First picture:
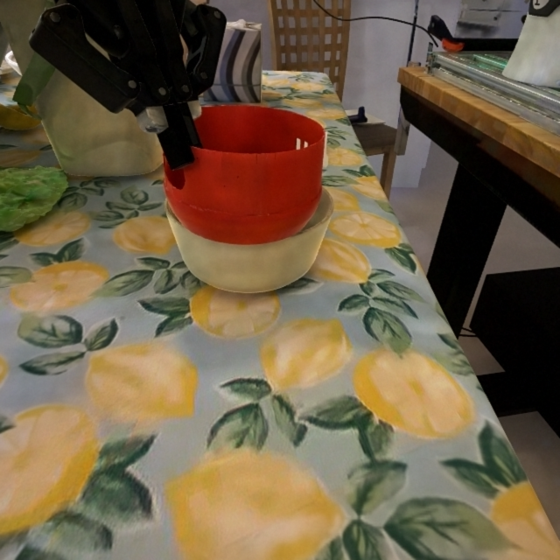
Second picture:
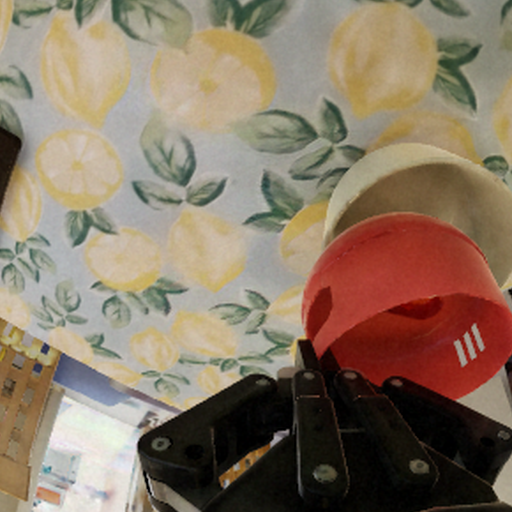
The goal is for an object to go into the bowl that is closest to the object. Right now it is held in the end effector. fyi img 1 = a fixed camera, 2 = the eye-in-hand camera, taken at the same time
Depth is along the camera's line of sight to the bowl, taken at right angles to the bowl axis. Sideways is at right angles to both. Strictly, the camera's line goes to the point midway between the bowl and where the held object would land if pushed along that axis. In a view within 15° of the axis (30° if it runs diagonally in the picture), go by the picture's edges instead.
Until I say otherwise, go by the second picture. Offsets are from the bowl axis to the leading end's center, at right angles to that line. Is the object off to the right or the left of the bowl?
It's off to the left.

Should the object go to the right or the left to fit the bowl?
It should go to the right.
